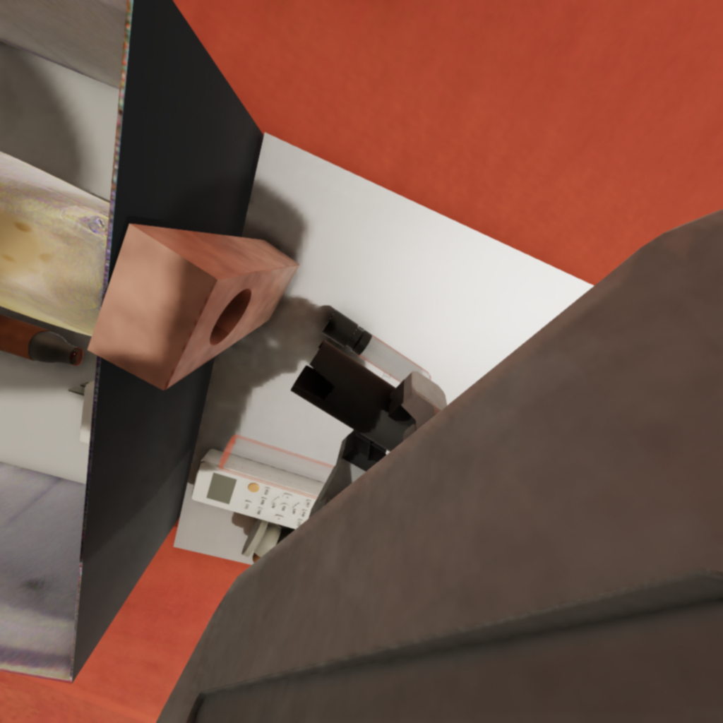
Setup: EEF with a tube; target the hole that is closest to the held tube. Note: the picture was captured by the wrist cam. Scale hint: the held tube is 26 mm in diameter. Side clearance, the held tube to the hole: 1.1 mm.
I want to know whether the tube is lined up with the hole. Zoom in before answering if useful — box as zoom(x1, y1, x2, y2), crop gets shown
zoom(130, 190, 450, 510)
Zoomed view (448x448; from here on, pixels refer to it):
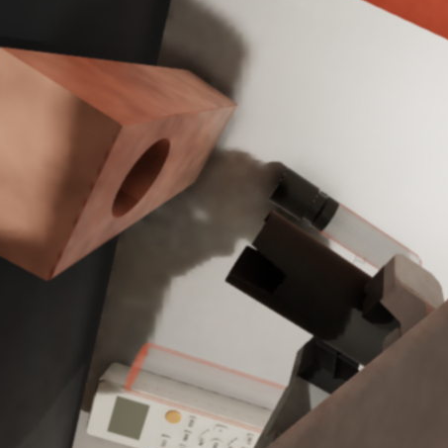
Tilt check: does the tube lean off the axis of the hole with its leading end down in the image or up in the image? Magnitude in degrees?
1° up
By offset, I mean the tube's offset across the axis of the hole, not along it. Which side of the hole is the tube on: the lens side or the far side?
the lens side
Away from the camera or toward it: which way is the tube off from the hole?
toward
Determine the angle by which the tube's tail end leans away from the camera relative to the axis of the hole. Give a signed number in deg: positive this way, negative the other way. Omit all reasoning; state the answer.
+1
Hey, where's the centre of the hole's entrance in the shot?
(142, 178)
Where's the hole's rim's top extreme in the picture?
(169, 139)
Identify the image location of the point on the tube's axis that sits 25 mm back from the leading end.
(315, 287)
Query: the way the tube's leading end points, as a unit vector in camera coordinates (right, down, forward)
[-0.81, -0.55, -0.19]
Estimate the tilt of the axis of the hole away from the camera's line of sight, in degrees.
75
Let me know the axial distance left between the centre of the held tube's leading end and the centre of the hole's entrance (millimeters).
37
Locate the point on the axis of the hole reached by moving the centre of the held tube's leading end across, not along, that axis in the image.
(249, 243)
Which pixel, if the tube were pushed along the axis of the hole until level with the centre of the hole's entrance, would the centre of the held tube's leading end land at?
(138, 177)
